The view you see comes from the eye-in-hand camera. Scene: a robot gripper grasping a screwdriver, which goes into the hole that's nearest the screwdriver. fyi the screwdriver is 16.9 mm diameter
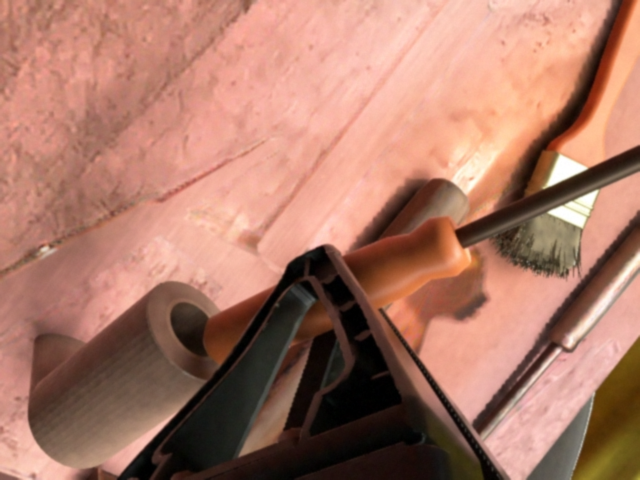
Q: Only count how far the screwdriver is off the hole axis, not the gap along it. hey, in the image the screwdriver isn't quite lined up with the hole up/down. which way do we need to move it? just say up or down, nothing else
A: up
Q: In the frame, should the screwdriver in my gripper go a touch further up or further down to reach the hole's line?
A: up
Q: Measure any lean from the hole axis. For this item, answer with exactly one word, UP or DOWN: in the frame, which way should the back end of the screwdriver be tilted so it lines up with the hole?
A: UP
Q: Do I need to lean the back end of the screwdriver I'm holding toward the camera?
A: No.
